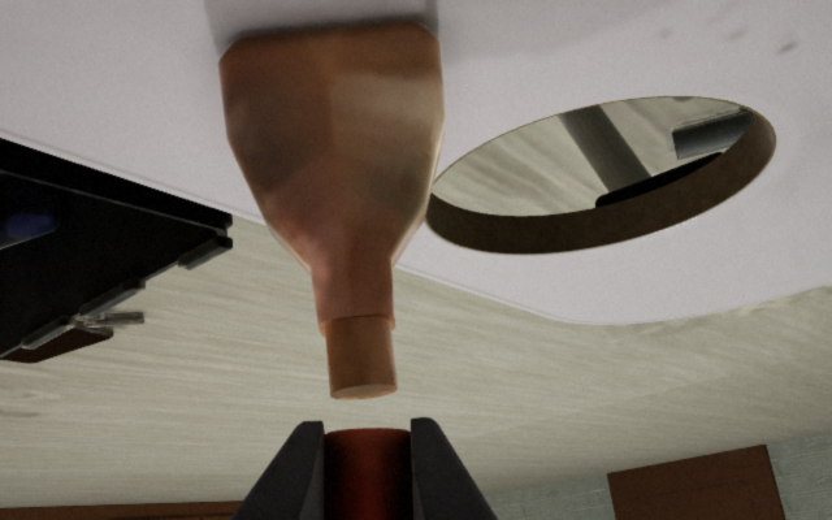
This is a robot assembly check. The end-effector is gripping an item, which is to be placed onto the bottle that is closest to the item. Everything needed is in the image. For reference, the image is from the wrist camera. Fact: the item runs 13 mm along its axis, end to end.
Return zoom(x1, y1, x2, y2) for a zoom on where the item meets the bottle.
zoom(260, 310, 470, 520)
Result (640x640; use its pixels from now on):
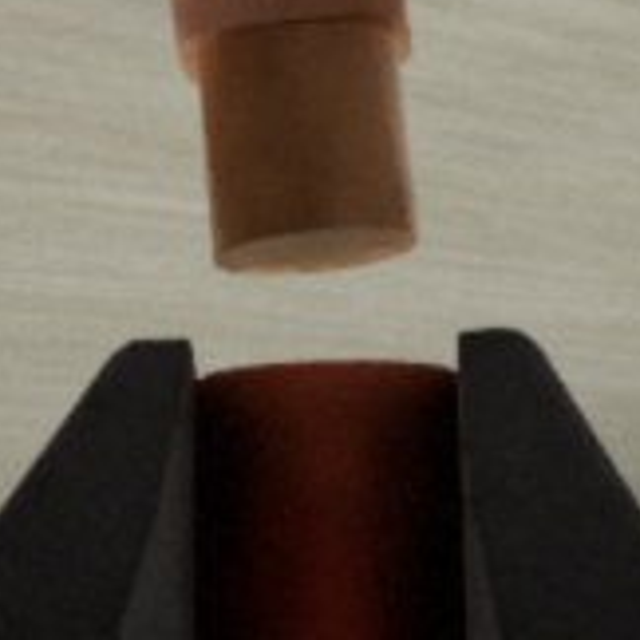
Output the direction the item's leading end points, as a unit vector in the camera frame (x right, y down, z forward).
[-0.03, -0.95, 0.30]
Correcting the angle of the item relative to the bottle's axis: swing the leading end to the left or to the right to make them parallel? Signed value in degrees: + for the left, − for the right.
5
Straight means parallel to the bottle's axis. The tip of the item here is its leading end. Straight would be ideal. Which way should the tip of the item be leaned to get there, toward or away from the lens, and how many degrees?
Away from the lens, 3°
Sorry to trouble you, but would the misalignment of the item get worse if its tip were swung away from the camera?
No
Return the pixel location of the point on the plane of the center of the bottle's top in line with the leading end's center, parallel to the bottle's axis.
[315, 251]
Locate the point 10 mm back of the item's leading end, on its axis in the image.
[331, 609]
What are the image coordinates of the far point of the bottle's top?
[319, 272]
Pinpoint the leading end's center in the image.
[327, 372]
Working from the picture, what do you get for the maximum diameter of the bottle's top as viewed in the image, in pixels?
207
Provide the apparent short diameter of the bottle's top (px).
42
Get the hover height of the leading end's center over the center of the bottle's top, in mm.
5.4
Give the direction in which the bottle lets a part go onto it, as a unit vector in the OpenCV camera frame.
[-0.12, -0.93, 0.35]
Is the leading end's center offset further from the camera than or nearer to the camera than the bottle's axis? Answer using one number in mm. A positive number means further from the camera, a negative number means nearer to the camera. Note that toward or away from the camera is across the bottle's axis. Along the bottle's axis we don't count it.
-0.3
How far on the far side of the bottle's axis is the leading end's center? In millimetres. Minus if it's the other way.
-0.3
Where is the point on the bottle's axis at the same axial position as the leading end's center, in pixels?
[329, 373]
